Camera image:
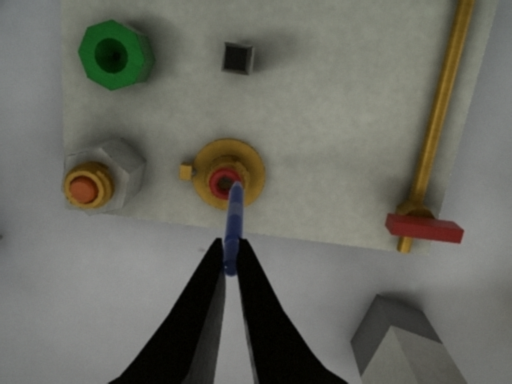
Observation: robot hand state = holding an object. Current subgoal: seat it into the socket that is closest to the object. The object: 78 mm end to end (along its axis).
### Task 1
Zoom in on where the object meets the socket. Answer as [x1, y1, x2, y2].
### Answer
[190, 130, 290, 230]
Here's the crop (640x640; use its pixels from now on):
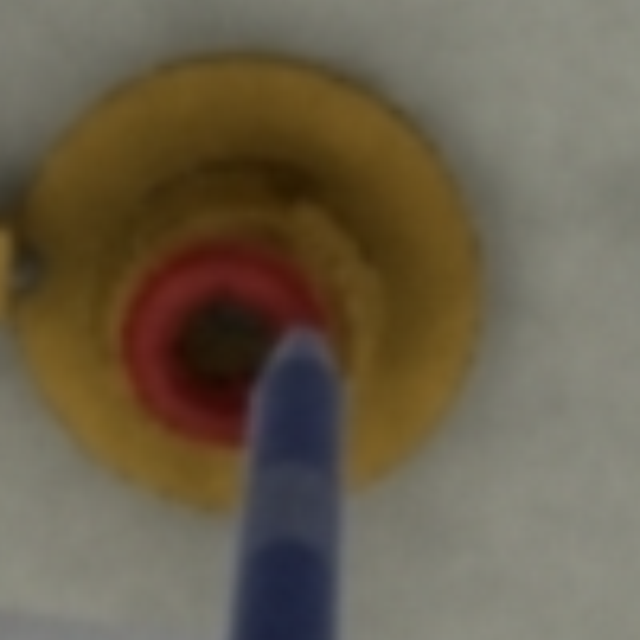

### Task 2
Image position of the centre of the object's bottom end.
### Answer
x=303, y=343

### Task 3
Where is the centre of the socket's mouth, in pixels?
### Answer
x=223, y=352

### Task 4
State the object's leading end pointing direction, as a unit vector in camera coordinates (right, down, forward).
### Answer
[-0.01, -0.44, 0.90]

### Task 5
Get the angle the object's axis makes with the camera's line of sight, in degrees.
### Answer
25 degrees

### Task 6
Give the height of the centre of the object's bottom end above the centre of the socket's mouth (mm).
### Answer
1.4 mm

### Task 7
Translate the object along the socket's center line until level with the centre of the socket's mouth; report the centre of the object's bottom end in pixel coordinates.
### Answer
x=305, y=339

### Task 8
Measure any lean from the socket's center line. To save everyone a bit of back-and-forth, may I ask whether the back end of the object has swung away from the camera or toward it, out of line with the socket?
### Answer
Away

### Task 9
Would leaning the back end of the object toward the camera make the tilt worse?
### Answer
No

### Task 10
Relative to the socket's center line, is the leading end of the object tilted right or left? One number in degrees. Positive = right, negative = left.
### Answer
-5

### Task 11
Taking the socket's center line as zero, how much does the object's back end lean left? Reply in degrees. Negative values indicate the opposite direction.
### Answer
-5

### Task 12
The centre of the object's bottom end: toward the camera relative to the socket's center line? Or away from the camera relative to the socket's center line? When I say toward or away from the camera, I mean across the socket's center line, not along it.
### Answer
toward

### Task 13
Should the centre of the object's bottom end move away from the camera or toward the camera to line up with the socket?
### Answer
away

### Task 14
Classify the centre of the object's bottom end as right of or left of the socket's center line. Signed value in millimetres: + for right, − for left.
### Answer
6.3

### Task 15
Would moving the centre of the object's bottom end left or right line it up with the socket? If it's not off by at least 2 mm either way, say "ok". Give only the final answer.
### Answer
left
